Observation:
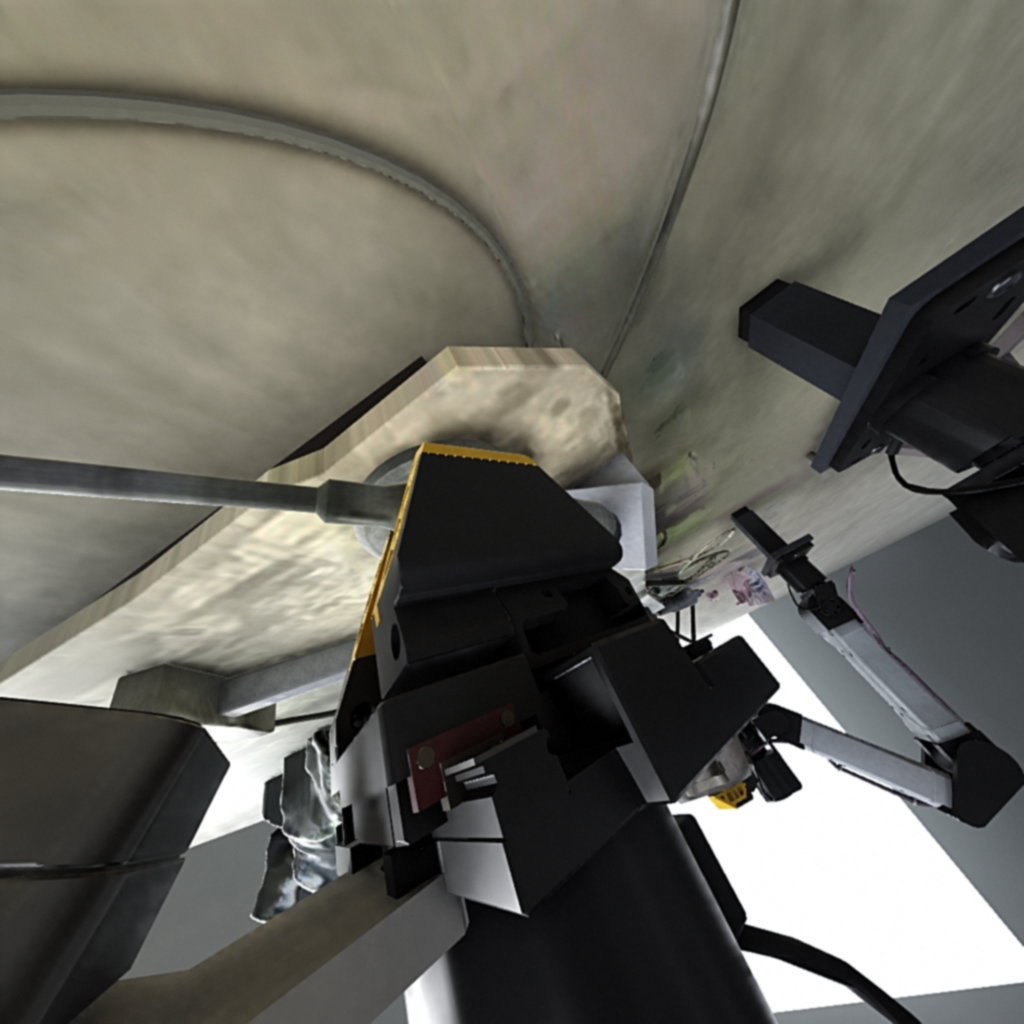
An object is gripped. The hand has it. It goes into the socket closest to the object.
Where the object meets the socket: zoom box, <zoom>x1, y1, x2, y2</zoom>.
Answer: <zoom>540, 450, 660, 570</zoom>
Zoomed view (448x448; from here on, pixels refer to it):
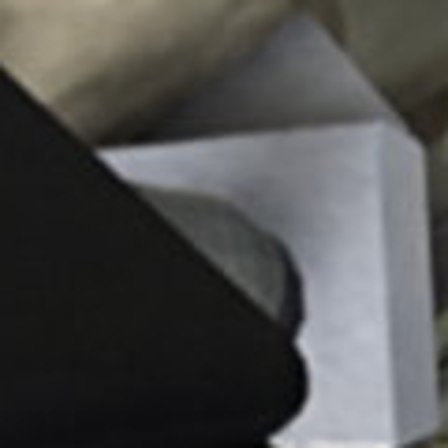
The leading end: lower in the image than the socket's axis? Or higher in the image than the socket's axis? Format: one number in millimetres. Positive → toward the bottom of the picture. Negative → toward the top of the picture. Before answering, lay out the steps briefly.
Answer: Leading end at [232, 282], socket at [213, 302]
Gap along the axis ≈ 6.9 mm
Pushed straight in, it lands at [247, 283]
Its miss has a component of 20.4 px toward the top of the picture
Scale that way ≈ 6.86 px/mm
Offset = 20.4 / 6.86 = 3.0 mm
Final answer: -3.0
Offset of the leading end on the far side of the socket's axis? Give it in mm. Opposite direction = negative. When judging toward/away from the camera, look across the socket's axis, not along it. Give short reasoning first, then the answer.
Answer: Leading end at [232, 282], socket at [213, 302]
Gap along the axis ≈ 6.9 mm
Pushed straight in, it lands at [247, 283]
Its miss has a component of 33.5 px to the near side
Scale that way ≈ 6.79 px/mm
Offset = 33.5 / 6.79 = 4.9 mm
Final answer: -4.9
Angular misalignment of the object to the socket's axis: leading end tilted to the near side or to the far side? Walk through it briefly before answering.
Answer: Leading end at [232, 282]
10 mm back along its center line: [181, 277]
If it were straight, that would be at [208, 280]
The difference has a component of 29.4 px to the far side
At about 7.26 px/mm, that's 29.4 / 7.26 = 4.0 mm
Its rear end leans asin(4.0 / 10) = 24° that way, so its leading end points to the near side
Final answer: Near side
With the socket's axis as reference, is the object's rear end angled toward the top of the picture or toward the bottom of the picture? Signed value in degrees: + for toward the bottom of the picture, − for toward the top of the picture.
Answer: -1
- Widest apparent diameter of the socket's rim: 181 px
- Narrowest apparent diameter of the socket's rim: 173 px
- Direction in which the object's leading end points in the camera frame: [0.84, 0.08, 0.53]
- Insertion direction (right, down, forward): [0.56, 0.06, 0.83]
